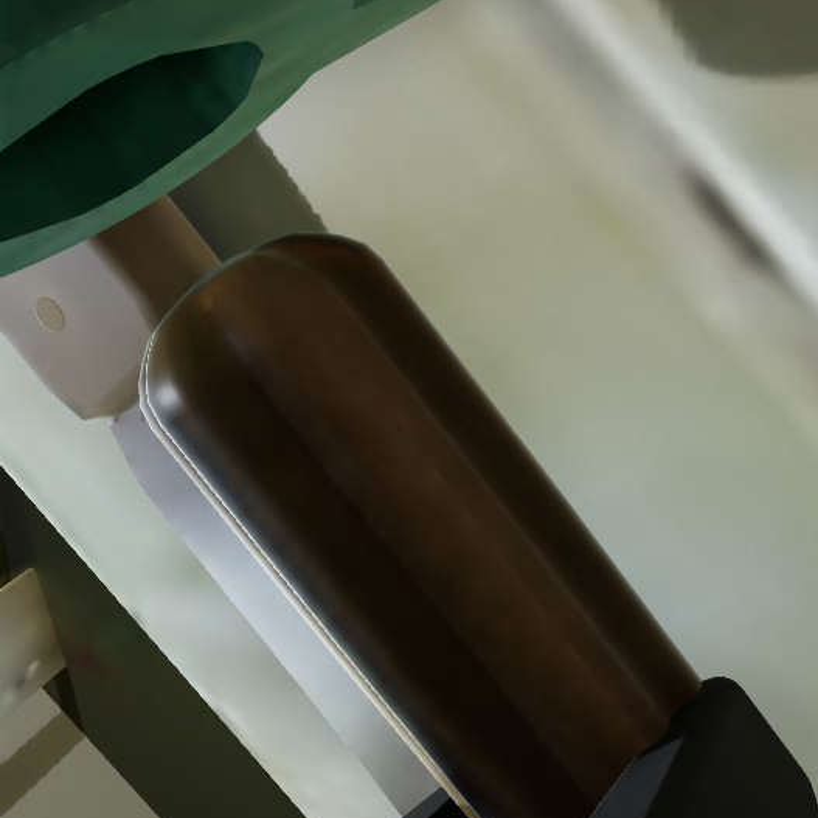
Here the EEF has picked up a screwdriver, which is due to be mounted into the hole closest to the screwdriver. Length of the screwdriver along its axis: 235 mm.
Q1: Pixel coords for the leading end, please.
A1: [208, 273]

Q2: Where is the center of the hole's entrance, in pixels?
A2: [116, 146]

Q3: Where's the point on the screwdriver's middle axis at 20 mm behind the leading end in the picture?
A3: [370, 465]

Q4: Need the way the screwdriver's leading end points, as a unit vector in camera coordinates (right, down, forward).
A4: [-0.60, -0.77, -0.19]

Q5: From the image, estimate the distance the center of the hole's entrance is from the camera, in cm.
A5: 7.1 cm

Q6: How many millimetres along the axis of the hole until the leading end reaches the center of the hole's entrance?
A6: 10.5 mm

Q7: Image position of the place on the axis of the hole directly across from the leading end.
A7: [203, 267]

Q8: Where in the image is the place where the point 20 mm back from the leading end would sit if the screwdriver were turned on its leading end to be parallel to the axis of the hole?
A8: [357, 479]

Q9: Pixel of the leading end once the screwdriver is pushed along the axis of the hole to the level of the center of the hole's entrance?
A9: [127, 160]

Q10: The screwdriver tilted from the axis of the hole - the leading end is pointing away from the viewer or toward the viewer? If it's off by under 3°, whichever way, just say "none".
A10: toward

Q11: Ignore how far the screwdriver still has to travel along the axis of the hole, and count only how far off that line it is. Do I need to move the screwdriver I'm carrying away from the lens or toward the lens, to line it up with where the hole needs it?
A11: I need to move it toward the lens.

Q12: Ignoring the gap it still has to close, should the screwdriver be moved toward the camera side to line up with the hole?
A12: Yes

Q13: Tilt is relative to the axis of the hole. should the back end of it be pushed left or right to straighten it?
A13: left

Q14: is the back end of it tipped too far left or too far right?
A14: right
